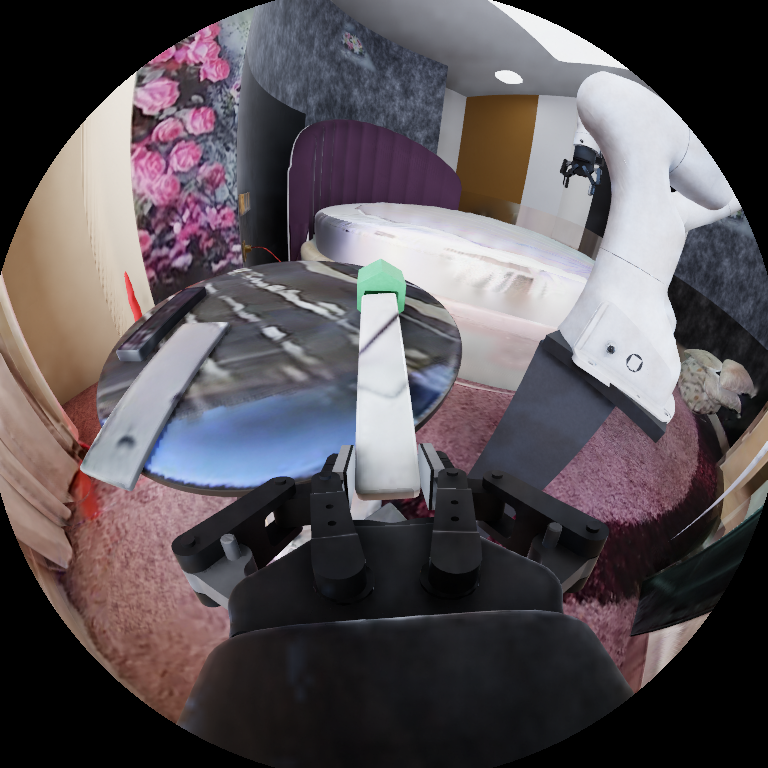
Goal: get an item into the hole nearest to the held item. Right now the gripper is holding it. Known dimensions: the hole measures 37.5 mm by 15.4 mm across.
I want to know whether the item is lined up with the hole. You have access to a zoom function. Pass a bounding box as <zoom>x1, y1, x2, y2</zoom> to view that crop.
<zoom>320, 260, 440, 380</zoom>
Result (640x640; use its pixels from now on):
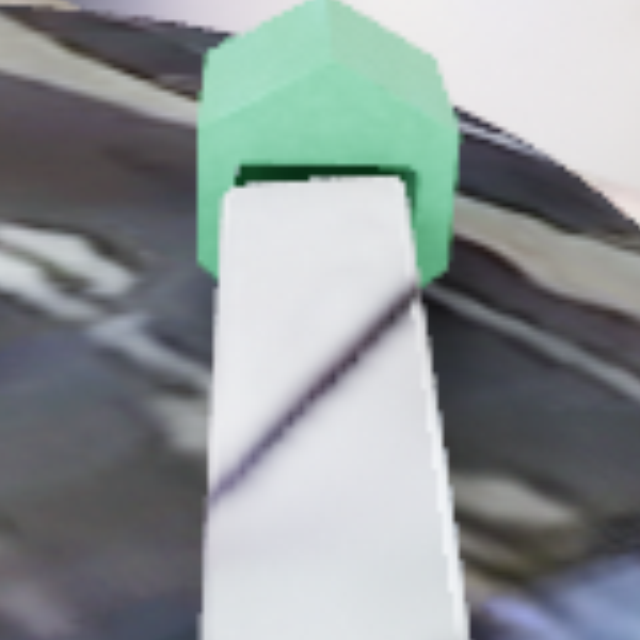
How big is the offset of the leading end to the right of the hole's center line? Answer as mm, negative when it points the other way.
-2
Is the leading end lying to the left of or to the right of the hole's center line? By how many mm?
Left, 2 mm
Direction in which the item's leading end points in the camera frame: [-0.04, -0.73, 0.68]
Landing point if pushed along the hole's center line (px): (314, 198)
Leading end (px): (314, 205)
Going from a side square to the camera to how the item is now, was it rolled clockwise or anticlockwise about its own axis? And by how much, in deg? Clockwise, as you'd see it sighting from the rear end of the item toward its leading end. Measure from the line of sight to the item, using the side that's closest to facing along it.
Anticlockwise, 1°
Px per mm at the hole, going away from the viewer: 4.4
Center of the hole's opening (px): (326, 198)
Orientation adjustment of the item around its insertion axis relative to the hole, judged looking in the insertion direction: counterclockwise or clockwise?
clockwise
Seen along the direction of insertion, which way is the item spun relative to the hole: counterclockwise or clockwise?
It's spun counterclockwise.
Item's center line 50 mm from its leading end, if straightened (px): (321, 320)
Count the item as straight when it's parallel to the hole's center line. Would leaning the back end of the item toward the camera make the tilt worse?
No
